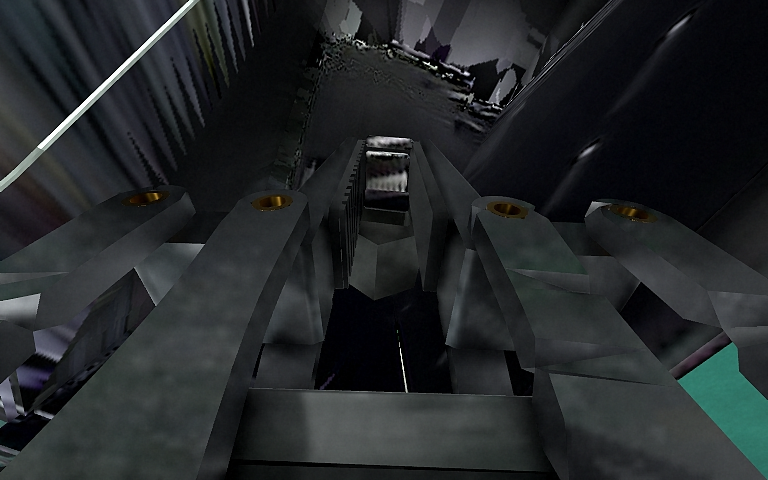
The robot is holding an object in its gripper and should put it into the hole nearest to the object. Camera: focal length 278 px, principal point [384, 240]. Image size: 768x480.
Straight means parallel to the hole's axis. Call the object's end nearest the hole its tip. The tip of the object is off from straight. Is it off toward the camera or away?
toward
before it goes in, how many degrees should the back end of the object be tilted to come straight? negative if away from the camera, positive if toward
+16.5°
